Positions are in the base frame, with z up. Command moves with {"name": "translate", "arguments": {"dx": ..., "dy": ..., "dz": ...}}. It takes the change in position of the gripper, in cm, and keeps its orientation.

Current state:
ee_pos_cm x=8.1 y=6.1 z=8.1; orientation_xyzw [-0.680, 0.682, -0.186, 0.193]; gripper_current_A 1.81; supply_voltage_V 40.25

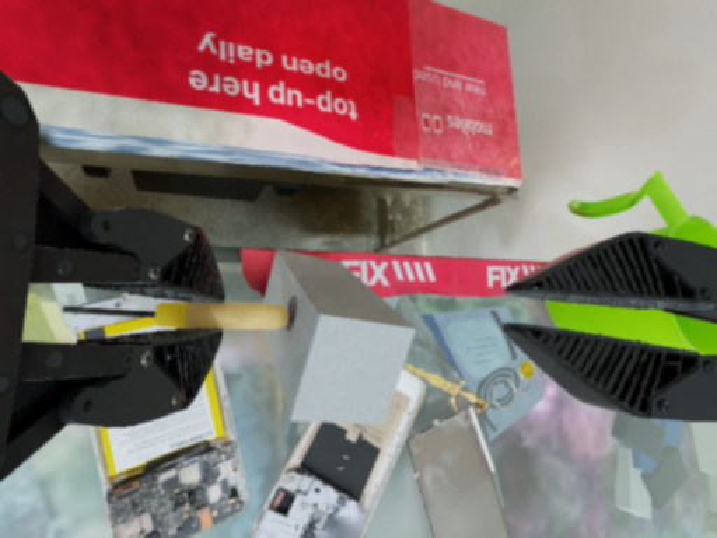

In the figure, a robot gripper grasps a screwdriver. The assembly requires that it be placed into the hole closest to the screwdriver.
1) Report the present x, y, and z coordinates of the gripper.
x=8.1 y=6.1 z=8.1
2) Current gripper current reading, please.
1.81 A
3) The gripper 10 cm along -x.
{"name": "translate", "arguments": {"dx": -10.0, "dy": 0.0, "dz": 0.0}}
